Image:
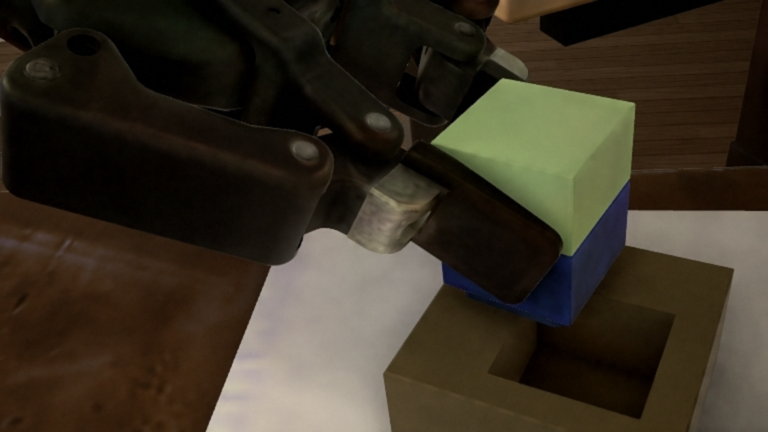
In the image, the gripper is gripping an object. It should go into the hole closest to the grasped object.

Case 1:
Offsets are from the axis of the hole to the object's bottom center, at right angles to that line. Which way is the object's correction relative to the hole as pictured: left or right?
Right
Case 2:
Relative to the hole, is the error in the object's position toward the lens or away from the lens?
Away from the lens
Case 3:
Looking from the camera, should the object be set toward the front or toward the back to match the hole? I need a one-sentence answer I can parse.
It should be set toward the front.
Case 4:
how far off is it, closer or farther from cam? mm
farther, 18.9 mm
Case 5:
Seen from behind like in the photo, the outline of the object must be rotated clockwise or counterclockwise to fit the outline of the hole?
counterclockwise
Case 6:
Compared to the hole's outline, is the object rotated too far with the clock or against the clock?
with
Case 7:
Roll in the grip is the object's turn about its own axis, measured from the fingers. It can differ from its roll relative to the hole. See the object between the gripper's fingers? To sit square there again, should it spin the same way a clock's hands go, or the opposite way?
It should spin the opposite way to a clock's hands, by 7°.
